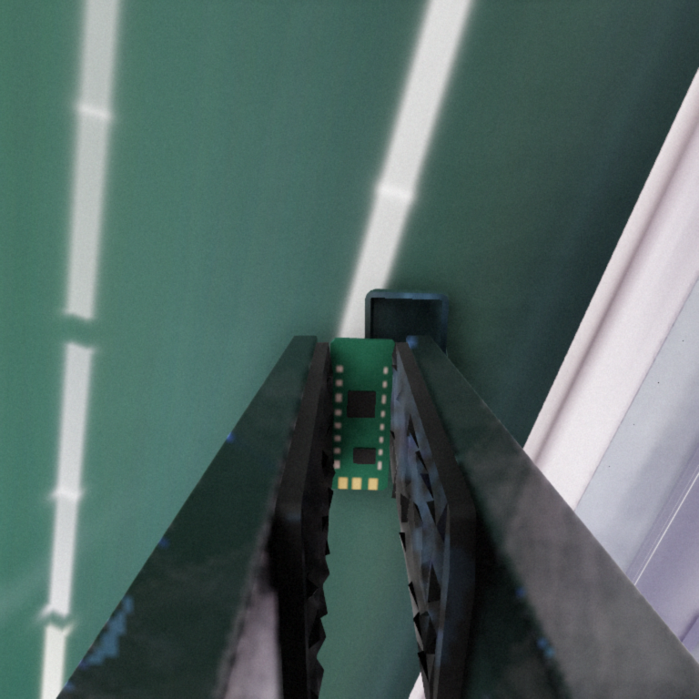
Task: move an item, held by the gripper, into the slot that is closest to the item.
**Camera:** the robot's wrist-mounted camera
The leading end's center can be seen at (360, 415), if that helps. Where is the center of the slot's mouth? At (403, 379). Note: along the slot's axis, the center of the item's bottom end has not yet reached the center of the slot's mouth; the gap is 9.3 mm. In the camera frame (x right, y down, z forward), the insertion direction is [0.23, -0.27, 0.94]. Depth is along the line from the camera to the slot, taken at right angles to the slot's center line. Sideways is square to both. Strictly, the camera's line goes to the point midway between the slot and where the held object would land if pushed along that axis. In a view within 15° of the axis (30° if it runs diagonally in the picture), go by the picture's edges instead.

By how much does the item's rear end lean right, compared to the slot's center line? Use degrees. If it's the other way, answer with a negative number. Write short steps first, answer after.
Leading end at (360, 415)
10 mm back along its center line: (361, 444)
If it were straight, that would be at (347, 442)
The difference has a component of 14.2 px right
At about 6.47 px/mm, that's 14.2 / 6.47 = 2.2 mm
Its rear end leans asin(2.2 / 10) = 13° that way, so its leading end points left
So: 13
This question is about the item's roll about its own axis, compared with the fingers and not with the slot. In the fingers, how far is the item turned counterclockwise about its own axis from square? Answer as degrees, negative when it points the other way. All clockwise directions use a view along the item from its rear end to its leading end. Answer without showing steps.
-2
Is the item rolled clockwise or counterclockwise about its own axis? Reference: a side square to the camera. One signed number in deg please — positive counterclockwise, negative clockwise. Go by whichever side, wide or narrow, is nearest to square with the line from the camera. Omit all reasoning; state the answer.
-5
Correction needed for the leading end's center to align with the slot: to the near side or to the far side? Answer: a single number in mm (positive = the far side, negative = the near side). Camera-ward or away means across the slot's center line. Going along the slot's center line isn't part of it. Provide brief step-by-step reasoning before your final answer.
Leading end at (360, 415), slot at (403, 379)
Gap along the axis ≈ 9.3 mm
Pushed straight in, it lands at (369, 396)
Its miss has a component of 29.3 px to the far side
Scale that way ≈ 4.8 px/mm
Offset = 29.3 / 4.8 = 6.1 mm
So: -6.1
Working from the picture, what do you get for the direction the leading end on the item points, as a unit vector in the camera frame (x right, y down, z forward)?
[0.00, -0.30, 0.95]
